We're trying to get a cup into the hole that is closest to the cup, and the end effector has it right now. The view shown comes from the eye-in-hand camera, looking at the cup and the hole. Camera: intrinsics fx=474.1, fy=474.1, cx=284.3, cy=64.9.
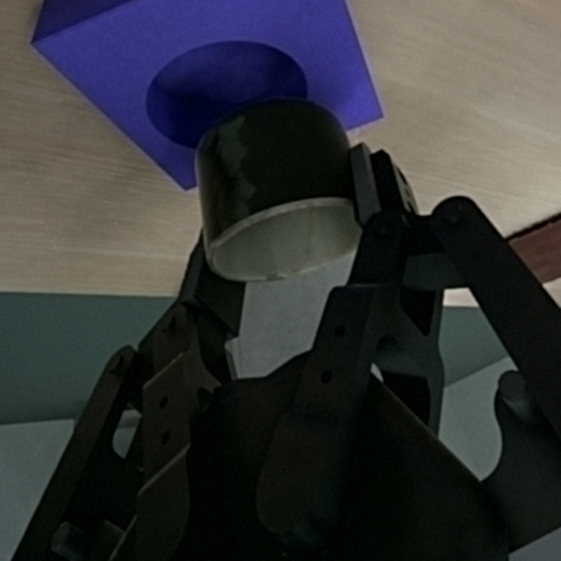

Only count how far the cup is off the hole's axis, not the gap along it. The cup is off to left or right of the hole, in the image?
Right
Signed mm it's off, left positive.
-12.6 mm
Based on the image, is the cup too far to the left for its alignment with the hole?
No
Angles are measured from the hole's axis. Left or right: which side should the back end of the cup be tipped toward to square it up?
Left
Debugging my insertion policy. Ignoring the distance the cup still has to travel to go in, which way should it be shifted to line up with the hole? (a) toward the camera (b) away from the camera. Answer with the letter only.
a
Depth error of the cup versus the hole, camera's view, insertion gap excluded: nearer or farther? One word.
farther
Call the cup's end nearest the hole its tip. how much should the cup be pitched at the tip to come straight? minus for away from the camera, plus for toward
-3°
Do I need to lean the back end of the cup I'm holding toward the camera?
Yes.
